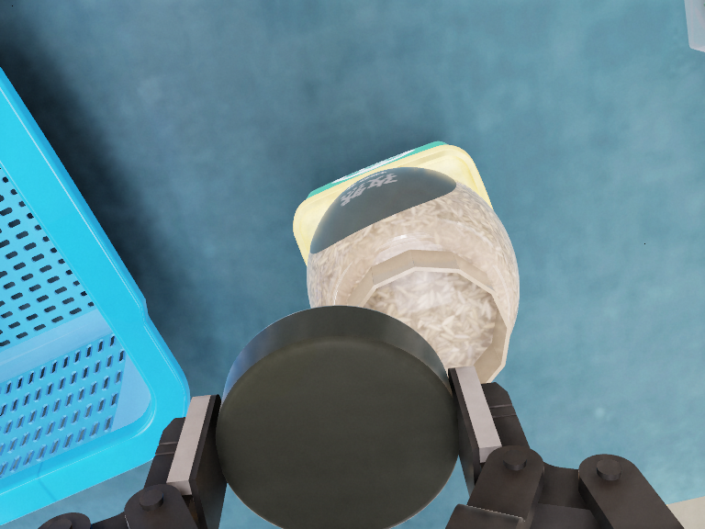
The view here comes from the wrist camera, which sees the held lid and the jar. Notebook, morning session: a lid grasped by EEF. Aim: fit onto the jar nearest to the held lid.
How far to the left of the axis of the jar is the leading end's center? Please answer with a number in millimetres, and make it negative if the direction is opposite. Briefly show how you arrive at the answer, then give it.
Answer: Leading end at (337, 403), jar at (428, 342)
Gap along the axis ≈ 44.2 mm
Pushed straight on, it lands at (335, 330)
Its miss has a component of 89.7 px left
Scale that way ≈ 2.97 px/mm
Offset = 89.7 / 2.97 = 30.2 mm
So: 30.2
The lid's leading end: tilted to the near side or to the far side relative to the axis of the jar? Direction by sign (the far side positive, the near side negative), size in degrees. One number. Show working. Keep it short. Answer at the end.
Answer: If it were straight, the lid would be seen about 33° from end-on
It's seen about 34° from end-on
Its back end leans 34 - 33 = 1° to the far side, so its leading end points to the near side
So: -1
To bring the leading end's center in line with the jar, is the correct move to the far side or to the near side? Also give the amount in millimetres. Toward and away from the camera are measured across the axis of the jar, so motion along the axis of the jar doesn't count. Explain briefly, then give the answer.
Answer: Leading end at (337, 403), jar at (428, 342)
Gap along the axis ≈ 44.2 mm
Pushed straight on, it lands at (335, 330)
Its miss has a component of 25.4 px to the near side
Scale that way ≈ 2.63 px/mm
Offset = 25.4 / 2.63 = 9.7 mm
So: Far side, 9.7 mm
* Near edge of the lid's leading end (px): (319, 304)
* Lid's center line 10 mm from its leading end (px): (338, 424)
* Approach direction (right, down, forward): [-0.03, -0.38, 0.92]
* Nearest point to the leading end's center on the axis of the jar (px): (448, 417)
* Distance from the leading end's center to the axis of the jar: 31.7 mm
